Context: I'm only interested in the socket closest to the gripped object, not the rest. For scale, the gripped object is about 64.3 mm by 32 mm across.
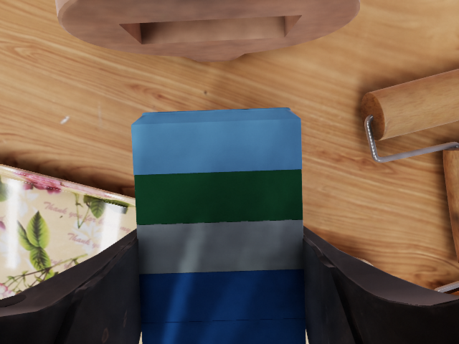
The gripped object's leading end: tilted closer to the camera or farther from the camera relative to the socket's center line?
farther
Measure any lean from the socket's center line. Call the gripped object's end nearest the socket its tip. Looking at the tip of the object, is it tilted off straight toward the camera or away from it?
Away
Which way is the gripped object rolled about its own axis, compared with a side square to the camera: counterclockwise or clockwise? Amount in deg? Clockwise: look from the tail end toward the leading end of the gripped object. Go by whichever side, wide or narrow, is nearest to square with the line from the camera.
2° counterclockwise
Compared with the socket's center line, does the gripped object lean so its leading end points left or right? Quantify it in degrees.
1° right
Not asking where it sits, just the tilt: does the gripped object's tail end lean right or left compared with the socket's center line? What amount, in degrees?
1° left
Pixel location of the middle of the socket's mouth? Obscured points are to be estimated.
(212,31)
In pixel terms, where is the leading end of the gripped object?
(217,114)
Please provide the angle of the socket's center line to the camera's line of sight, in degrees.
76
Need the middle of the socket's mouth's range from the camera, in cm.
14.2 cm
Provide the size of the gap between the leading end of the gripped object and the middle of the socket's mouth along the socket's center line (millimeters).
33.3
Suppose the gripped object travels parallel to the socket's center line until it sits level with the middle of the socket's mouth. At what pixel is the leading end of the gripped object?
(212,31)
